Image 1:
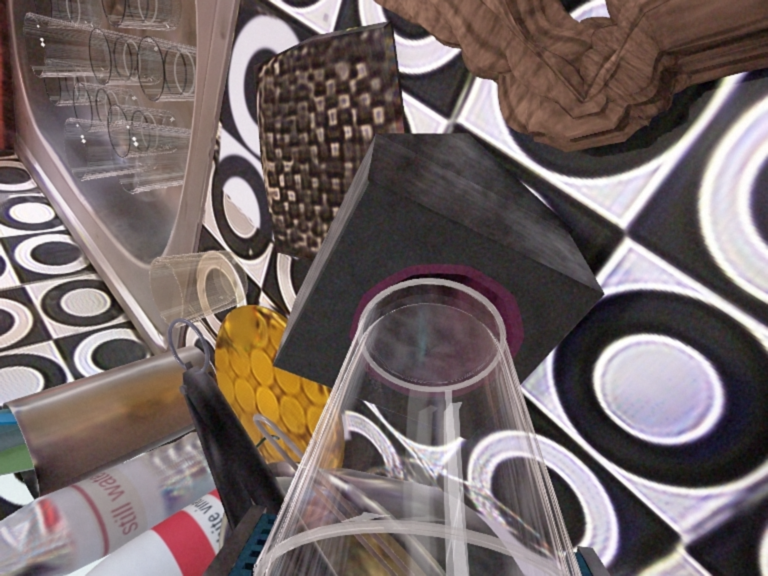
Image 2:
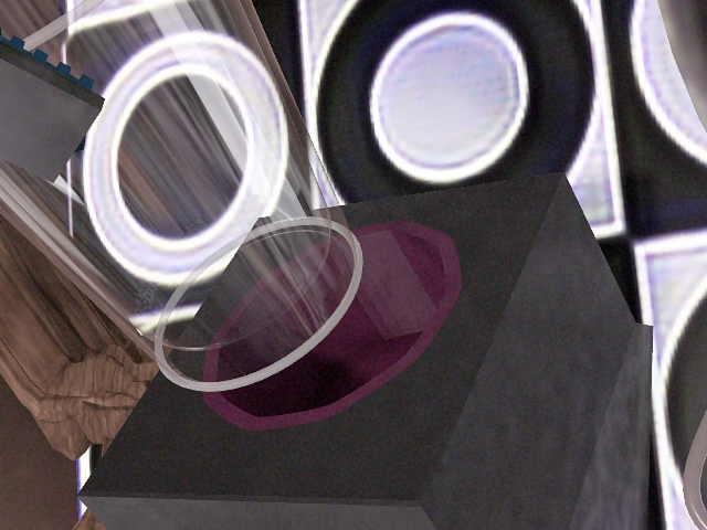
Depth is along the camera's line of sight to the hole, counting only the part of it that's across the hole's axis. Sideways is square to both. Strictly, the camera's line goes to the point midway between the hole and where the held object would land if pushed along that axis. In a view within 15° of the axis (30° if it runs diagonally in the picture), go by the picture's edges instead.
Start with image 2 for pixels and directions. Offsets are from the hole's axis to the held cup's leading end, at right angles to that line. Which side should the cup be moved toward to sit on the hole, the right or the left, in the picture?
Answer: right
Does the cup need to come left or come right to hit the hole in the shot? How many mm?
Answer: Right, 11 mm
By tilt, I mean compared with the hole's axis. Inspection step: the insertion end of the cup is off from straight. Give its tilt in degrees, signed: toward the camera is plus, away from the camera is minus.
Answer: -4°
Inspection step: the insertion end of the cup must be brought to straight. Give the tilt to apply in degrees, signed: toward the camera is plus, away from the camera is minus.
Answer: 4°
